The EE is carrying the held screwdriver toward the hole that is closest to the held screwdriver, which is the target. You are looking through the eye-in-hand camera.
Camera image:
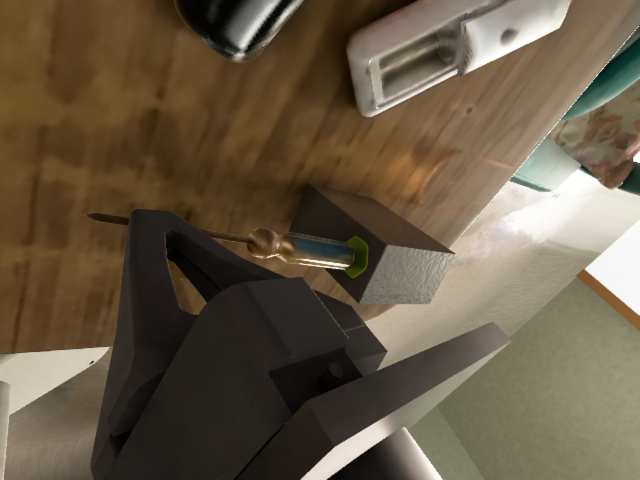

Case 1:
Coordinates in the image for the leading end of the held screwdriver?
[348, 256]

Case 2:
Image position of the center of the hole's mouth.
[354, 256]

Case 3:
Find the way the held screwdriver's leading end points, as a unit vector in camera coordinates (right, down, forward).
[0.75, 0.14, 0.64]

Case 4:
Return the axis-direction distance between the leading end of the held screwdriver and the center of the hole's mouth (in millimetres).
2.2 mm

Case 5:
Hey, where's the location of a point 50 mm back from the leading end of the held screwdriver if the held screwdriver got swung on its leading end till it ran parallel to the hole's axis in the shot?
[261, 247]

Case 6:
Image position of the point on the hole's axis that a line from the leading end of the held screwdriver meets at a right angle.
[351, 256]

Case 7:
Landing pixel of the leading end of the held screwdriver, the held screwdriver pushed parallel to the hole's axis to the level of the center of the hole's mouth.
[351, 257]

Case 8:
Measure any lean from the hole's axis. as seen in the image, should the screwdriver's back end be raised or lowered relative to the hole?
it should be lowered.

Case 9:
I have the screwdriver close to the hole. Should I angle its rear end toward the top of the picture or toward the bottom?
Bottom

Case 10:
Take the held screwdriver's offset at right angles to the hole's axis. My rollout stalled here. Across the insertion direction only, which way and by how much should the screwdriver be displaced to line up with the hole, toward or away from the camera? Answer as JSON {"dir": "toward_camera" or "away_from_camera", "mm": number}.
{"dir": "toward_camera", "mm": 1.7}

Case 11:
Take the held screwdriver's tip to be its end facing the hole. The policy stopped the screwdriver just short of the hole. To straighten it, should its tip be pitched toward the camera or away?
Its tip should be pitched toward the camera.

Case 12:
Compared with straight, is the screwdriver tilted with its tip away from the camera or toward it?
It's tilted with its tip away from the camera.

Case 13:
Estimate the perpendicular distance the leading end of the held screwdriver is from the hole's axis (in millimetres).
1.7 mm
